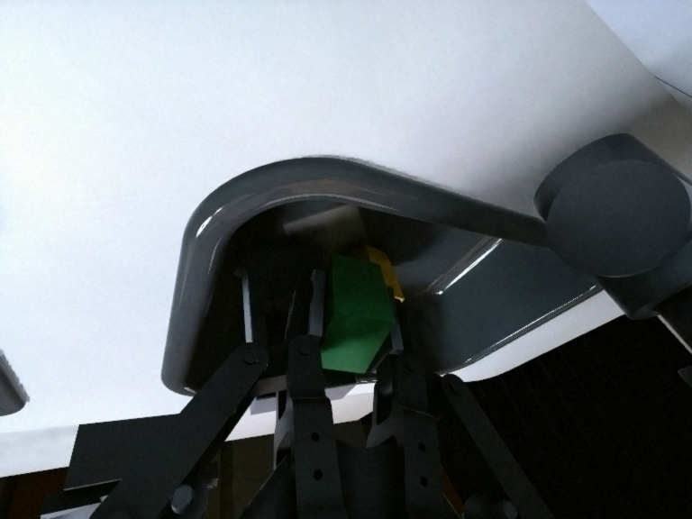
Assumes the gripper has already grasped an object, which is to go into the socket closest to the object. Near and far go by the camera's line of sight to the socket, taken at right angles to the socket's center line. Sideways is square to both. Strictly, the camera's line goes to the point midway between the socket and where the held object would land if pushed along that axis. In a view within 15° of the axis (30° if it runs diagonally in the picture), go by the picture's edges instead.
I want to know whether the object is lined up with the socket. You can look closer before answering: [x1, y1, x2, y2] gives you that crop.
[230, 190, 480, 440]
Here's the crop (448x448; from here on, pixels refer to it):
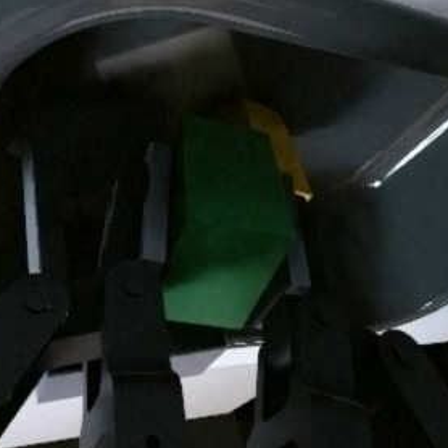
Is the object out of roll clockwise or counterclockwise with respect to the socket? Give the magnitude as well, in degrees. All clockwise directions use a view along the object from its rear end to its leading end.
14 degrees clockwise
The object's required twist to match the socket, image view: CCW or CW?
CCW
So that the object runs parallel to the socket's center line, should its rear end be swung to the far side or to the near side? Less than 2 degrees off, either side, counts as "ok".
near side
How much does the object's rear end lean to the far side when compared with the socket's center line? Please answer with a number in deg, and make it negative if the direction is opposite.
11
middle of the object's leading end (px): (189,263)
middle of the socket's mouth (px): (117,257)
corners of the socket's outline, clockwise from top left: (60,198), (152,194), (179,321), (74,335)
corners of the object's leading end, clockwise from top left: (145,206), (226,220), (241,330), (143,318)
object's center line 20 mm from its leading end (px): (212,215)
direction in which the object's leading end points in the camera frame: [-0.32, 0.77, 0.56]
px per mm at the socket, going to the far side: 3.2
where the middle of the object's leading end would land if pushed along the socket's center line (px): (181,276)
